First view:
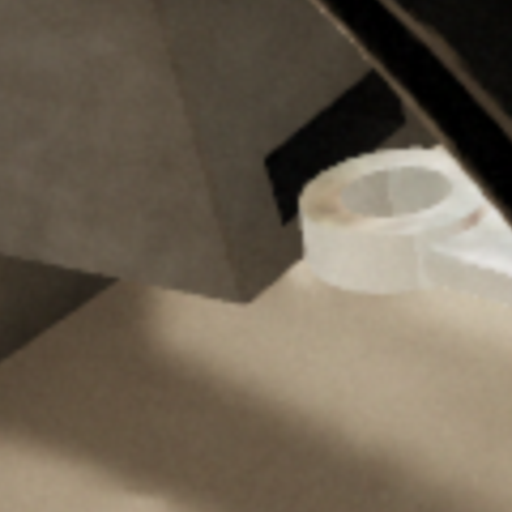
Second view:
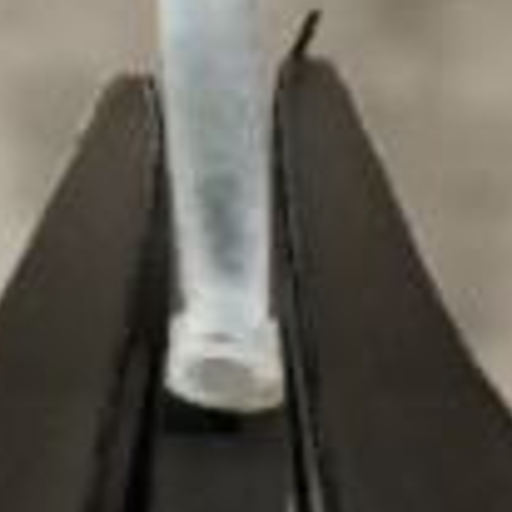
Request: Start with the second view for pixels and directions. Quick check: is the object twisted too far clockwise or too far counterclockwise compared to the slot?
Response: clockwise
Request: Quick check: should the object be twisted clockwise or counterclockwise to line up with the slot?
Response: counterclockwise
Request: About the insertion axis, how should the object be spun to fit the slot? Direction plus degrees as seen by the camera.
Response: CCW 7°
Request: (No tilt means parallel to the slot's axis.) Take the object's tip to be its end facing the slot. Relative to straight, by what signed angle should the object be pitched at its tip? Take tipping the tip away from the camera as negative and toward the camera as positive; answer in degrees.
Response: -3°
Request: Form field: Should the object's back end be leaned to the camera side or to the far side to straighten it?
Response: The back end should be leaned 3° to the camera side.
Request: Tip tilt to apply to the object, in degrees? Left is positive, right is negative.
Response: -2°
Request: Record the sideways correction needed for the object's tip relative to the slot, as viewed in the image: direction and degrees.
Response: Right, 2°
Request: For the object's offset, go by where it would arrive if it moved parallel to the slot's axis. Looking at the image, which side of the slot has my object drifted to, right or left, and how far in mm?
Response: Right, 5.8 mm
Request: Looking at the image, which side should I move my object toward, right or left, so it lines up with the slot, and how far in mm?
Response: Left, 5.8 mm
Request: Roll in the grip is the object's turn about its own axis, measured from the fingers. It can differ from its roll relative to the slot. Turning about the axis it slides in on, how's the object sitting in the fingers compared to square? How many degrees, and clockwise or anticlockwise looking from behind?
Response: 9 degrees clockwise
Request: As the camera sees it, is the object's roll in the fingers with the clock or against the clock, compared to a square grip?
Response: with the clock
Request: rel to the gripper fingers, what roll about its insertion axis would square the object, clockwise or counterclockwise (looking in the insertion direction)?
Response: counterclockwise
